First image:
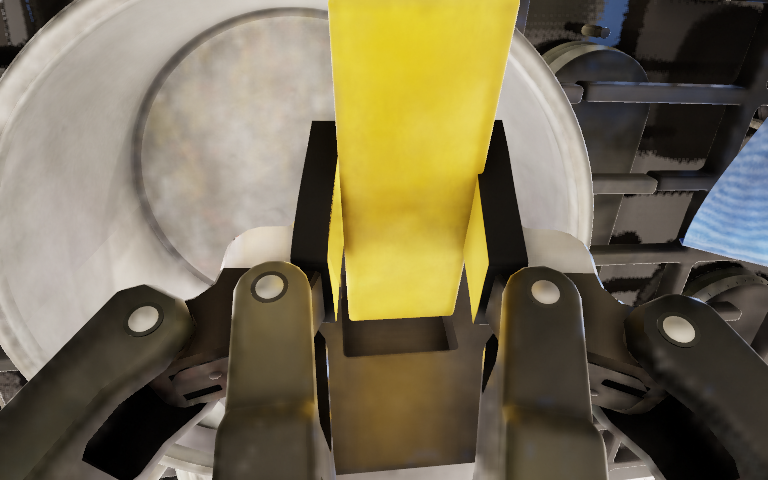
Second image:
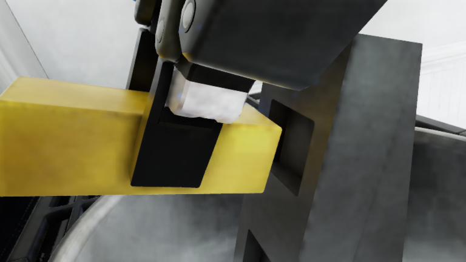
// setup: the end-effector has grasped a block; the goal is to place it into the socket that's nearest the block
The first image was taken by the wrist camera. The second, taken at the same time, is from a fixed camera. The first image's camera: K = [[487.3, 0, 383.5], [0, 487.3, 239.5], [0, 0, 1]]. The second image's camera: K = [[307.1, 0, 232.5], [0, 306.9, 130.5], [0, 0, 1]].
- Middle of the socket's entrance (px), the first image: [395, 309]
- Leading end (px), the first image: [397, 279]
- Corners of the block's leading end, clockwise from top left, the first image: [347, 246], [439, 242], [454, 317], [349, 322]
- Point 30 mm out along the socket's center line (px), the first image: [401, 235]
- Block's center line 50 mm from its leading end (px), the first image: [406, 133]
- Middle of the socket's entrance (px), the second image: [283, 144]
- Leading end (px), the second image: [256, 146]
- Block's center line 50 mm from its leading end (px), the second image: [126, 138]
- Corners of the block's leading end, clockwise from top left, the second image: [249, 104], [284, 128], [264, 194], [235, 160]
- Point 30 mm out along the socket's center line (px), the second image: [216, 146]
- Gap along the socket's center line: 12.6 mm
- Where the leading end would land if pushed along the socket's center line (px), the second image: [283, 145]
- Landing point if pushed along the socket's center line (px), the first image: [395, 308]
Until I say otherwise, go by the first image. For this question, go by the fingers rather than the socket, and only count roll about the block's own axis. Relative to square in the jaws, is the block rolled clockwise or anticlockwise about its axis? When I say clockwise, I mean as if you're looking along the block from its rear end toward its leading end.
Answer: Anticlockwise
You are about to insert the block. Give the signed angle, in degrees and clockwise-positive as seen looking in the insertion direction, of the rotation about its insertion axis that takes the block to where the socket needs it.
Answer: -2°
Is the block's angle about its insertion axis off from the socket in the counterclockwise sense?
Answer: No.
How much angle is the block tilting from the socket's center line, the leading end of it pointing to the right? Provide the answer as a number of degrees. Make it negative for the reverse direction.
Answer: 0
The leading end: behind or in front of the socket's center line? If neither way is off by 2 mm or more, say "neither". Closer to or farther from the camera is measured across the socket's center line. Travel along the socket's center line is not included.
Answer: neither
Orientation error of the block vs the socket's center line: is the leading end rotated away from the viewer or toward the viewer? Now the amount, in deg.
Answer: Away, 6°
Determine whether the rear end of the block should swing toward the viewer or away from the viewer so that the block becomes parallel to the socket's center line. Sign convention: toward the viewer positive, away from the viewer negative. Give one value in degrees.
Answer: -6
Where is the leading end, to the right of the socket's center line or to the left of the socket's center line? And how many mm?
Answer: Left, 0.1 mm
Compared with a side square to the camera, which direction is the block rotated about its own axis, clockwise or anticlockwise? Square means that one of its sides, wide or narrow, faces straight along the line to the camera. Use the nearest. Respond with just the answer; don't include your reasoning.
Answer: Anticlockwise
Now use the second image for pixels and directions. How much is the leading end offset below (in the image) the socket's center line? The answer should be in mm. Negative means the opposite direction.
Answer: +0.5
